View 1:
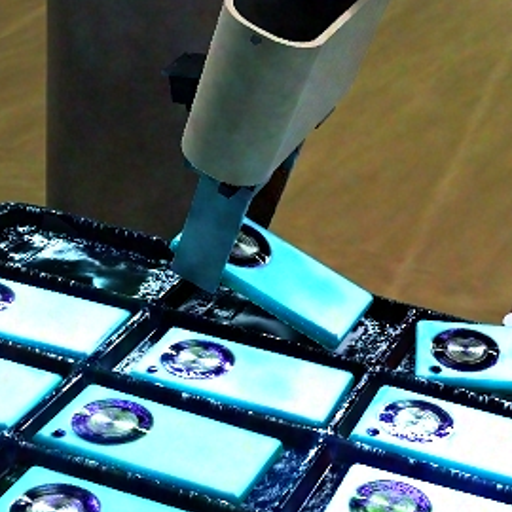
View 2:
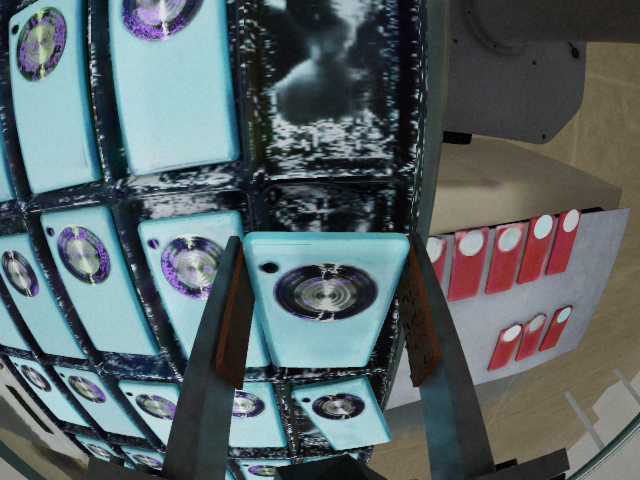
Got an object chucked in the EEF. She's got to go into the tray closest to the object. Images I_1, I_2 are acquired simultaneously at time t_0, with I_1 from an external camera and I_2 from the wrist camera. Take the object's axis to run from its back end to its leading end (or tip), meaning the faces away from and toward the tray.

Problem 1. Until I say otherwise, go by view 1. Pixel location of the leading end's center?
[272, 277]
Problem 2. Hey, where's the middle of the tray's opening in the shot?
[288, 306]
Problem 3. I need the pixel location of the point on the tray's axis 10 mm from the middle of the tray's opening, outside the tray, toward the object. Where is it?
[289, 290]
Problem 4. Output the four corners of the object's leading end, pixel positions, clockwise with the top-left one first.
[166, 249], [215, 206], [372, 303], [333, 353]
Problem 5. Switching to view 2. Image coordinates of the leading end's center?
[322, 314]
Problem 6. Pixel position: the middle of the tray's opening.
[335, 299]
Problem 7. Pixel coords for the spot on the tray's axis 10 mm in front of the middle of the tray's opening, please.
[338, 311]
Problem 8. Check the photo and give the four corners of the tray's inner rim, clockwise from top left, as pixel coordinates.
[256, 185], [410, 180], [385, 368], [281, 378]
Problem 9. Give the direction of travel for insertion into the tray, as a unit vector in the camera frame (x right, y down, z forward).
[-0.08, -0.45, 0.89]
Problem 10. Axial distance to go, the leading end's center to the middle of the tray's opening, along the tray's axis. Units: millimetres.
20.1 mm
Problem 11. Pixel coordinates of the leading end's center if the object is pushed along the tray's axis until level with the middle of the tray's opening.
[319, 288]
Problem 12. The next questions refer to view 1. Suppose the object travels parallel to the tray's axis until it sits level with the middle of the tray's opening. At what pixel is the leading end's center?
[269, 309]
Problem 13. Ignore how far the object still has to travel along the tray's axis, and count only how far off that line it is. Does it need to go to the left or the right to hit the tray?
right
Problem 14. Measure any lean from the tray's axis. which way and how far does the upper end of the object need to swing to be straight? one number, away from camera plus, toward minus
+11°
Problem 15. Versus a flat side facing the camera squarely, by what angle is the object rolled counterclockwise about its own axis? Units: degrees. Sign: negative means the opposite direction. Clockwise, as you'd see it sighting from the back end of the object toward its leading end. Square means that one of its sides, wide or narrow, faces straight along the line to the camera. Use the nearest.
-11
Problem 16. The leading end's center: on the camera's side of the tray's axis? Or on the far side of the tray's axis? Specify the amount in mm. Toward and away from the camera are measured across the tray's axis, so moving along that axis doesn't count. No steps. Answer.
camera's side, 5.3 mm
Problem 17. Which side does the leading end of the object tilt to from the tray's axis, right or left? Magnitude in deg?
left, 16°
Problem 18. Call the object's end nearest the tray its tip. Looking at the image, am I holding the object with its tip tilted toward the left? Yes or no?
Yes
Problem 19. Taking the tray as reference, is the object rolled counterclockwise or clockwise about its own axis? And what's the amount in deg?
clockwise, 1°
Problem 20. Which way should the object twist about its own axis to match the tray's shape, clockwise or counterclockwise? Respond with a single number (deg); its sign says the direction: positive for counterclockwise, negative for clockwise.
1
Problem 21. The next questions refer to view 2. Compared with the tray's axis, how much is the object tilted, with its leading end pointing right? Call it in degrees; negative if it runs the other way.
7
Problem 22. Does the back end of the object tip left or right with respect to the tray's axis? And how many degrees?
left, 7°
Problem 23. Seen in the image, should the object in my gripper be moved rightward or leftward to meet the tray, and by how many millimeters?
Rightward, 7.4 mm
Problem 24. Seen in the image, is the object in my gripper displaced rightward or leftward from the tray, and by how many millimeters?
Leftward, 7.4 mm
